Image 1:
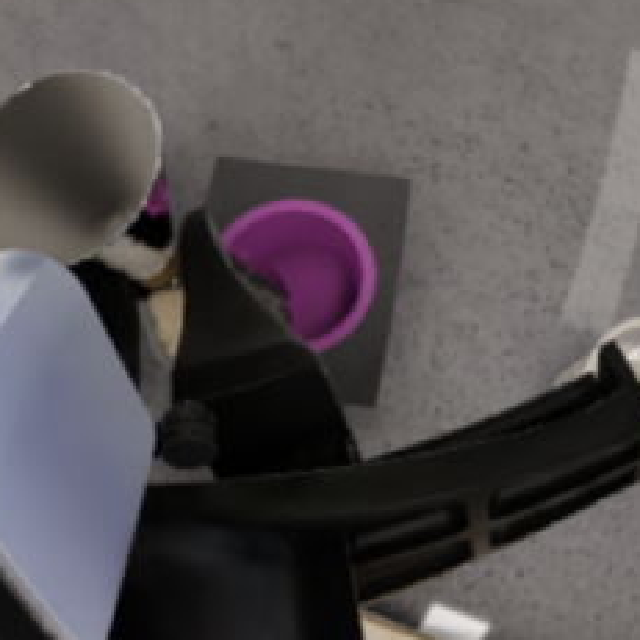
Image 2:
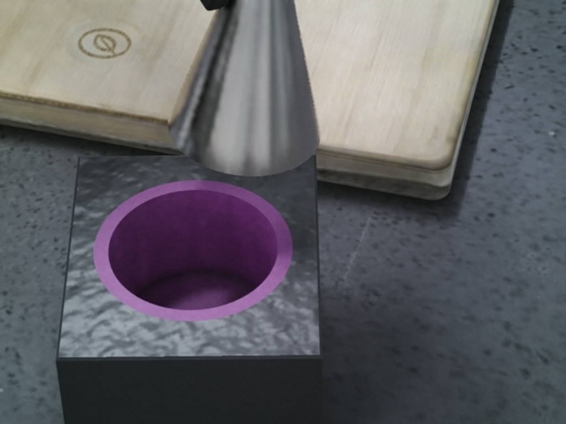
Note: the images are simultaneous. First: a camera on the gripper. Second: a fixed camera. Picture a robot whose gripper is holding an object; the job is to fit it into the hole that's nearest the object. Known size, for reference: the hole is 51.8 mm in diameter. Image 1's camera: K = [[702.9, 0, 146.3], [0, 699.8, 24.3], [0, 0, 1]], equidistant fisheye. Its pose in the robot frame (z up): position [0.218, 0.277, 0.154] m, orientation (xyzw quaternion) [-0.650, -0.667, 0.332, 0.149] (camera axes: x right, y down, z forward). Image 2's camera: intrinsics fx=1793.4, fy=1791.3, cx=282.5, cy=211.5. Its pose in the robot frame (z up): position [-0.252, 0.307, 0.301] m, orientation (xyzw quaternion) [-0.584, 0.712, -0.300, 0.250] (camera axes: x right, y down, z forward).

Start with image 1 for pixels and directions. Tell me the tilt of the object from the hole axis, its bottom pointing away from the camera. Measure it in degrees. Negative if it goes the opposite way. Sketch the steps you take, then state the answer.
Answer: Bottom at (218, 317)
50 mm back along its center line: (166, 271)
If it were straight, that would be at (189, 263)
The difference has a component of 0.5 px toward the camera
At about 3.57 px/mm, that's 0.5 / 3.57 = 0.1 mm
Its rear end leans asin(0.1 / 50) = 0° that way
Answer: 0

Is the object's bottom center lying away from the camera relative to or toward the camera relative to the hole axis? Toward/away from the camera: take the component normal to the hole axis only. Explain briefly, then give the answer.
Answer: Image 1: bottom at (218, 317), hole at (290, 275)
Image 2: bottom at (244, 128), hole at (193, 247)
Let g be the gap along the axis, d the offset away from image 1's camera, and s the offset to the right in image 1
s ≈ -27.1 mm
In image 1 it looks -9.5 mm out along the axis: 0.34 g + 0.93 d + 0.15 s = -9.5
In image 2 it looks 35.7 mm out along the axis: 0.71 g - 0.64 d - 0.31 s = 35.7
Solving: g = 25.0 mm, d = -15.0 mm
Answer: Toward

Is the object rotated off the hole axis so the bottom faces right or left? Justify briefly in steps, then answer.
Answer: Bottom at (218, 317)
50 mm back along its center line: (166, 271)
If it were straight, that would be at (189, 263)
The difference has a component of 24.3 px left
At about 3.94 px/mm, that's 24.3 / 3.94 = 6.2 mm
Its rear end leans asin(6.2 / 50) = 7° that way, so its bottom points right
Answer: Right
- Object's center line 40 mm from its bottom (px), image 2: (256, 20)
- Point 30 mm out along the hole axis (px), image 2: (189, 176)
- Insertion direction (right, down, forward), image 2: [0.01, 0.72, 0.69]
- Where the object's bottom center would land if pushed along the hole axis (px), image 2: (246, 188)
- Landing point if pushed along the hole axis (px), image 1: (228, 336)
